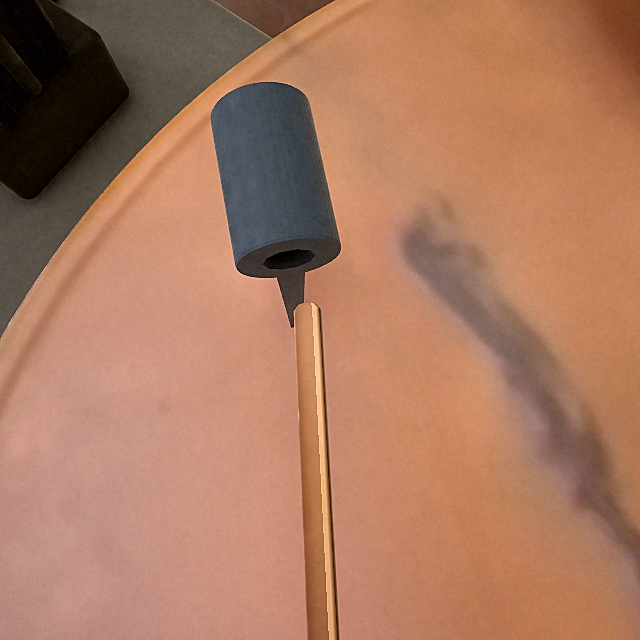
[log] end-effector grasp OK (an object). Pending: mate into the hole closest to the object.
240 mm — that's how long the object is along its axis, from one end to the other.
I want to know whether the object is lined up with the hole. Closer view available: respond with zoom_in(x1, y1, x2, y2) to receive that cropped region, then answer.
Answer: zoom_in(130, 210, 360, 440)
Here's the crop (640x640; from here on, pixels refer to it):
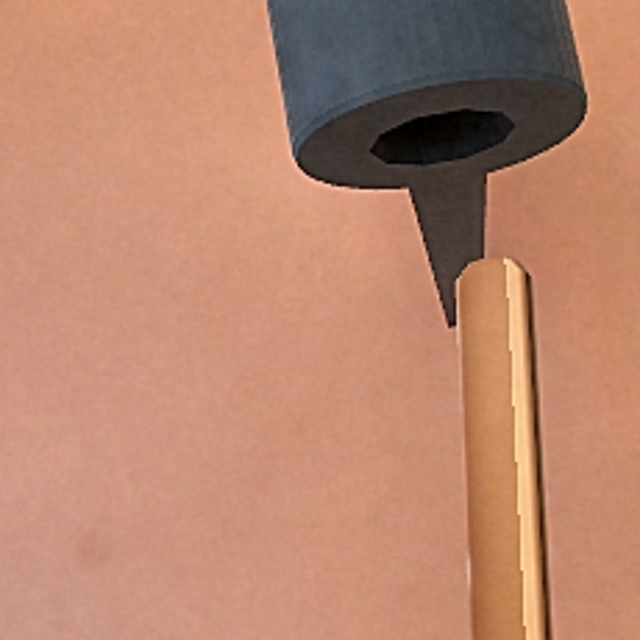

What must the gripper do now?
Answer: Swing the object's back end 8 deg to the right and 7 deg away from the viewer, pivoting on its leading end. Move the object 1.8 mm to the left and 6.9 mm toward the viewer. Then slide it straight in.

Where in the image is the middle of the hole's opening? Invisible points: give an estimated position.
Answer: (442, 138)

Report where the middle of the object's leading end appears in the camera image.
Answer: (493, 268)

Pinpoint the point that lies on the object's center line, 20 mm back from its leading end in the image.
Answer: (506, 535)

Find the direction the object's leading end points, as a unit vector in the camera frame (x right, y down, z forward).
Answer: [-0.05, -0.95, 0.32]

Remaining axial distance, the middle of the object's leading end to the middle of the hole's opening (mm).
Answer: 8.3 mm

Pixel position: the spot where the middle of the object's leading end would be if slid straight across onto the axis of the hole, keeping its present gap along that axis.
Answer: (464, 250)

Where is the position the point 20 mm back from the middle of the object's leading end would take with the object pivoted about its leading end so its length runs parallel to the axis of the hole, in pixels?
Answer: (546, 533)
